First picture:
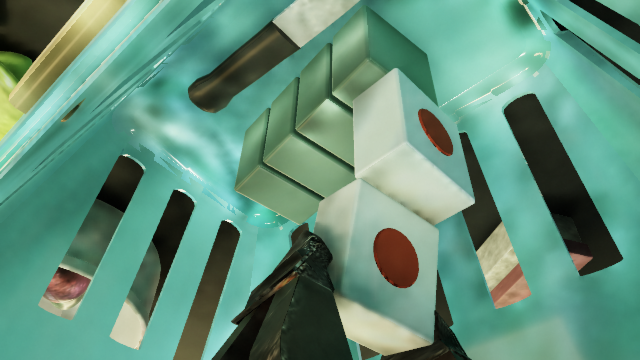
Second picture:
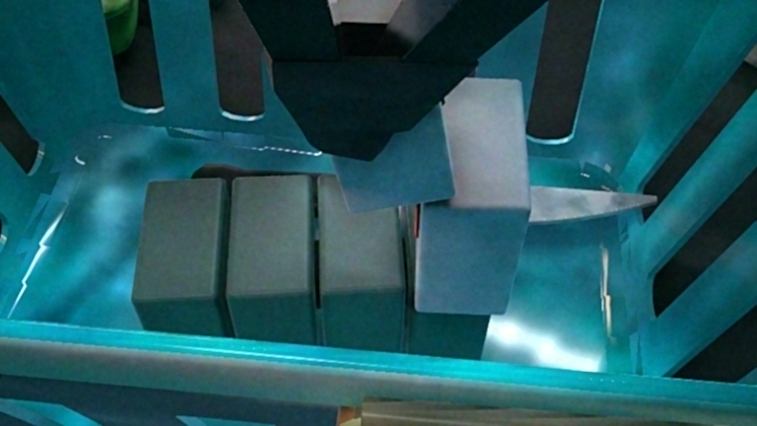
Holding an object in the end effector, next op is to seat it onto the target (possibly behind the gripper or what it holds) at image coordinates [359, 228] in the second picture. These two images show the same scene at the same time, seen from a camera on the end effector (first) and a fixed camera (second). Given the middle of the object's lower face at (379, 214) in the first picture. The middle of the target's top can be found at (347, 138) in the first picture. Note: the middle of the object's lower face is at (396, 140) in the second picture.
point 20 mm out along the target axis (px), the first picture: (347, 176)
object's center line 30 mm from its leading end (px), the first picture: (368, 299)
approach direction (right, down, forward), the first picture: [0.03, -0.71, 0.71]
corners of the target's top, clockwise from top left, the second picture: (317, 172), (396, 169), (407, 290), (319, 293)
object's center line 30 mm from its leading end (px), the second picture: (366, 20)
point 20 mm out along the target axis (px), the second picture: (359, 174)
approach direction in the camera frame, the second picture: [-0.01, 0.61, 0.80]
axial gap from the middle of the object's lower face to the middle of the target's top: 38.6 mm
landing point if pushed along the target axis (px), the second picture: (391, 251)
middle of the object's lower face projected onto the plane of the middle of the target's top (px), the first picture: (374, 137)
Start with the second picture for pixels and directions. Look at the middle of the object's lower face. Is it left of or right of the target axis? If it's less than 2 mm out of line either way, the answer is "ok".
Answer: right
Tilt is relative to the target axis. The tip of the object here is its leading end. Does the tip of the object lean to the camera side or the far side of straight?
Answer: It leans to the camera side, by 2°.
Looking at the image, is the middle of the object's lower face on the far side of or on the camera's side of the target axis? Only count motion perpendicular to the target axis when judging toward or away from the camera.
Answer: camera's side
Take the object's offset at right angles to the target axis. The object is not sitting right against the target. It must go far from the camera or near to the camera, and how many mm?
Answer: Far from the camera, by 6.7 mm.
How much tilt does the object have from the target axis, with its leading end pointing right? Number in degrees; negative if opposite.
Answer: 11
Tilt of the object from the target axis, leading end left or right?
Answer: right
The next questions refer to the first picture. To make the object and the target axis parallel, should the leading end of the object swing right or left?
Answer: left
